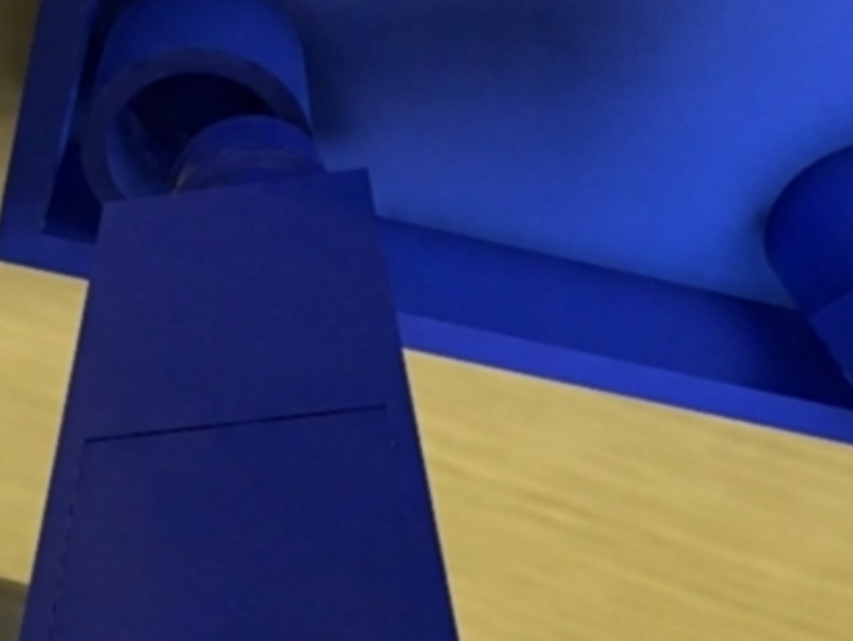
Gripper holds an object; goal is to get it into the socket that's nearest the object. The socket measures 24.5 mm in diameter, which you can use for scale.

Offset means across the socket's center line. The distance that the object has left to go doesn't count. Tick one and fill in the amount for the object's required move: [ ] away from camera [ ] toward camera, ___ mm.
Toward camera, 3 mm
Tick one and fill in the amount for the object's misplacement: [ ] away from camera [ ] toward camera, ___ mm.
Away from camera, 3 mm
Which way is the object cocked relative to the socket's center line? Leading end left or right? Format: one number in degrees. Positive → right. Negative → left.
-0.3
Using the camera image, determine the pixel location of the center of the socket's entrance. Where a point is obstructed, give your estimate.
(196, 153)
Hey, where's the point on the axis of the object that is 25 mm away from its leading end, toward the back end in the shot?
(253, 291)
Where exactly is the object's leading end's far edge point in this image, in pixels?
(248, 240)
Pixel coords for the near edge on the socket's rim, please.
(198, 71)
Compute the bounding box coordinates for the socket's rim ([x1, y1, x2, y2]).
[106, 72, 286, 229]
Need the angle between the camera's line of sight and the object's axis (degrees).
31.5
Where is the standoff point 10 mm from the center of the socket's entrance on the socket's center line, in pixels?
(193, 193)
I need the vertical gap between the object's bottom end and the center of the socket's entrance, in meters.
0.002
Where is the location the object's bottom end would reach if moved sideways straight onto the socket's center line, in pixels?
(196, 159)
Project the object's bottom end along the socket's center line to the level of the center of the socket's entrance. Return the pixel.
(251, 171)
